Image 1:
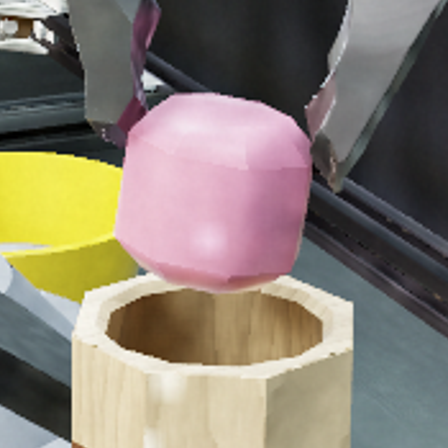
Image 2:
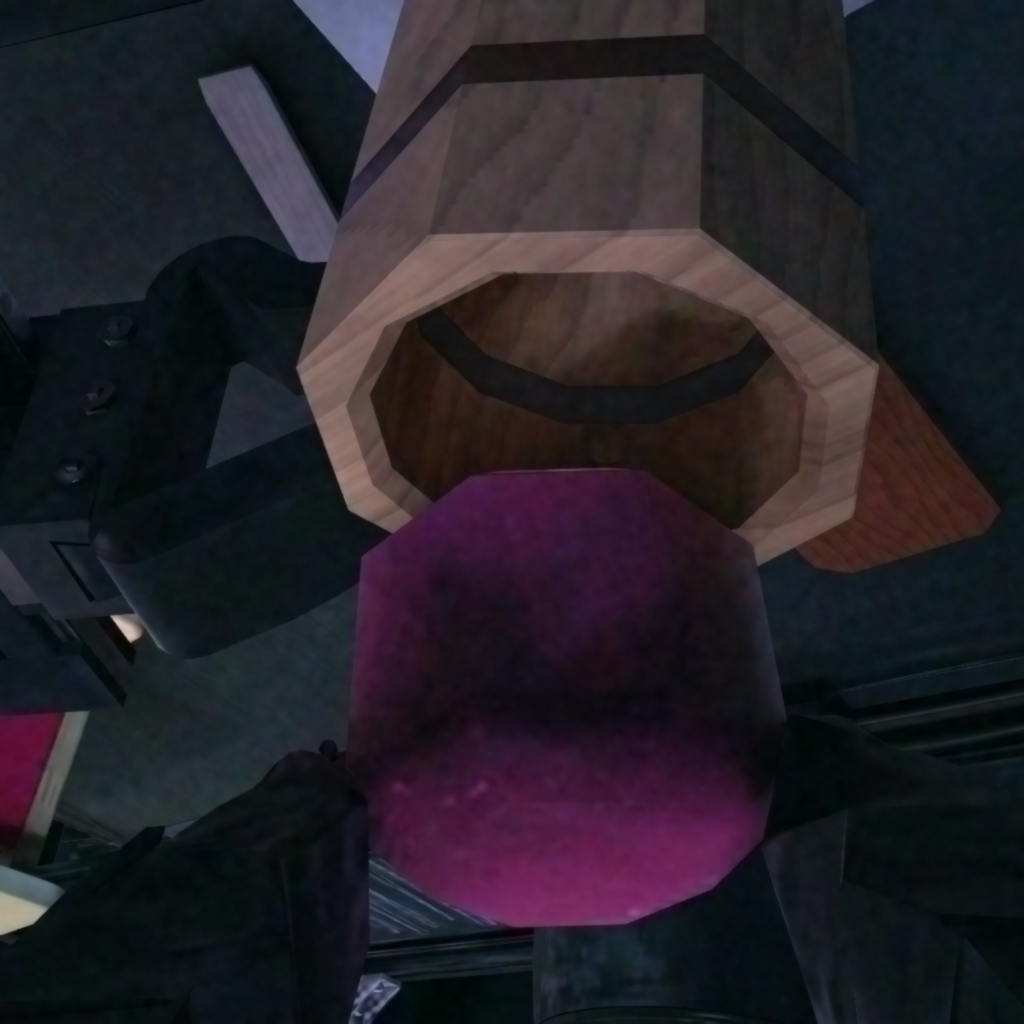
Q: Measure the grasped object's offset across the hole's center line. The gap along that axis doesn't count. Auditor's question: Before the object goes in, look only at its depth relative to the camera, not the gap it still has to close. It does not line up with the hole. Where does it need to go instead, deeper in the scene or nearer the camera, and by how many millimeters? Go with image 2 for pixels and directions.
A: Nearer the camera, 2.5 mm
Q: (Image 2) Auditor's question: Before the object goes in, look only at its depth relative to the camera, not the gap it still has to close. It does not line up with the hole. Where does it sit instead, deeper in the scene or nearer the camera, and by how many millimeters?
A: Deeper in the scene, 2.5 mm
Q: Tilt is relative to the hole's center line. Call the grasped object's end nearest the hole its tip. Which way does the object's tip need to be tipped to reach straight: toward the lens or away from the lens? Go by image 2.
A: Toward the lens, by 5°.
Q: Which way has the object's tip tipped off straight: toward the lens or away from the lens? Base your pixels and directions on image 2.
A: Away from the lens, by 5°.
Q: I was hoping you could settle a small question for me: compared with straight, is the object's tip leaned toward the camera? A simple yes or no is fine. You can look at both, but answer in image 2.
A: No
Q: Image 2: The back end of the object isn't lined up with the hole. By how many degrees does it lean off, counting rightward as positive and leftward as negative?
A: +7°
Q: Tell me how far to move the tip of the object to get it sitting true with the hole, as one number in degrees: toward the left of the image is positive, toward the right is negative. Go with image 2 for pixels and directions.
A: -7°
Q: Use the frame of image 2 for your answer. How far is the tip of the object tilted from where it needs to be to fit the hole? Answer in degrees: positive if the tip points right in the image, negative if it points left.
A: -7°
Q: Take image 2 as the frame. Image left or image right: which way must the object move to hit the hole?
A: Image right
